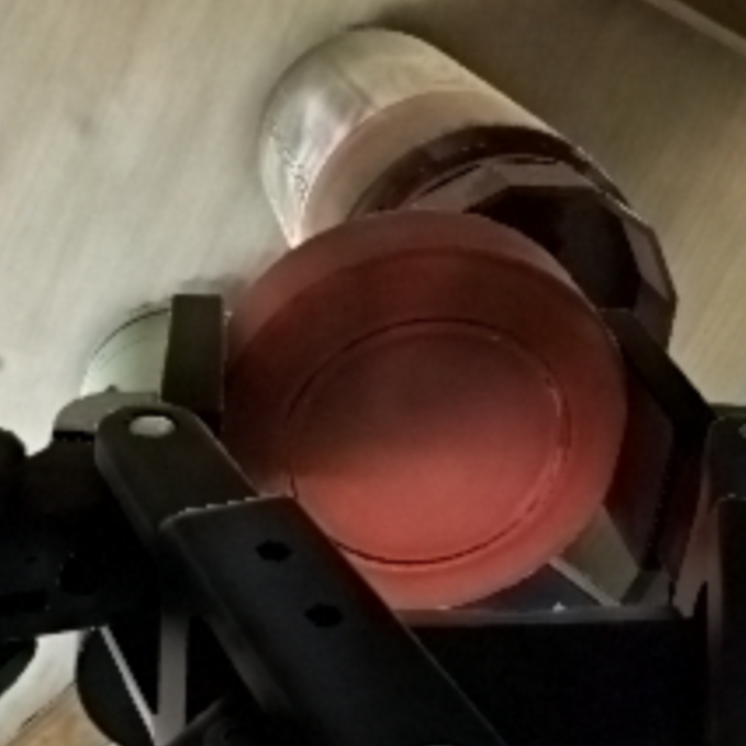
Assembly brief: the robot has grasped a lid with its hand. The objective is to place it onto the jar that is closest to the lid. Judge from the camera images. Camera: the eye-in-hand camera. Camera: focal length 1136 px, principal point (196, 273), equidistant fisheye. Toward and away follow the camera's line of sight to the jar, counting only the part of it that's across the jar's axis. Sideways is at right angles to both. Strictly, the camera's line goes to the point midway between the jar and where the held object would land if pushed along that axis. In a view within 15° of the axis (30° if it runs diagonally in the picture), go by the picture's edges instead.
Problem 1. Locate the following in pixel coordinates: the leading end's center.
(408, 394)
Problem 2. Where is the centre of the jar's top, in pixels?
(531, 339)
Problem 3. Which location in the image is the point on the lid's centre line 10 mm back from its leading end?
(420, 432)
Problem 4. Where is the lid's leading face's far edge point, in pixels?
(494, 524)
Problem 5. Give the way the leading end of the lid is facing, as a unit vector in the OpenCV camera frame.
[0.00, -0.40, 0.91]
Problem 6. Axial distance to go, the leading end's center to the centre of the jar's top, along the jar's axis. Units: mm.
9 mm
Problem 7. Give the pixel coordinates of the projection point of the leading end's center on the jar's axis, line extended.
(552, 367)
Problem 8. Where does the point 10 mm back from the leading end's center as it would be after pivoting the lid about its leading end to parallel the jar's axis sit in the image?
(425, 430)
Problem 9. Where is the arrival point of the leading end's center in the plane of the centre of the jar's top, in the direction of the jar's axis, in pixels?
(393, 364)
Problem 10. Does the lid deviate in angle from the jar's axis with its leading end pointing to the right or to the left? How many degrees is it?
right, 4°
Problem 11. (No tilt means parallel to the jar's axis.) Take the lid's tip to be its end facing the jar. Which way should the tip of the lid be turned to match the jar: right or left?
Left
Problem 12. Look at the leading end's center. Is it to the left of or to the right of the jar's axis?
left
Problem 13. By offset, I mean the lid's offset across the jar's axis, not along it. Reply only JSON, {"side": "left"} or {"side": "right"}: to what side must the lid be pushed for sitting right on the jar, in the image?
{"side": "right"}
